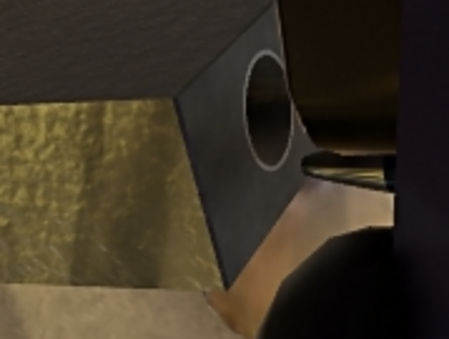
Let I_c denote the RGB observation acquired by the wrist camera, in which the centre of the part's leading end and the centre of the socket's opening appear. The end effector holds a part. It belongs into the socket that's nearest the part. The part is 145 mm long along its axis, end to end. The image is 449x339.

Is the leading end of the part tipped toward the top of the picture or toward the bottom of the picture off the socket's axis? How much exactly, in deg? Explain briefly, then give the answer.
Leading end at [305, 165]
10 mm back along its center line: [367, 164]
If it were straight, that would be at [367, 164]
The difference has a component of 0.1 px toward the bottom of the picture
At about 6.85 px/mm, that's 0.1 / 6.85 = 0.0 mm
Its tail end leans asin(0.0 / 10) = 0° that way
Final answer: 0 deg
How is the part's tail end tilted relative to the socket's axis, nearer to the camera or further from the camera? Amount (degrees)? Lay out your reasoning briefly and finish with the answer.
If it were straight, the part would be seen about 66° from end-on
It's seen about 65° from end-on
Its tail end leans 66 - 65 = 1° nearer to the camera, so its leading end points further from the camera
Final answer: nearer, 1 deg
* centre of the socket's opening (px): [269, 110]
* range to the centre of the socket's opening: 17.4 cm
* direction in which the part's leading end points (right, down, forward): [-0.89, 0.03, 0.45]
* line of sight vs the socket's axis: 65 deg
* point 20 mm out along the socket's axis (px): [396, 105]
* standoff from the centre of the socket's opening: 4.5 mm
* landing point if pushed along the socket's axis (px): [277, 165]
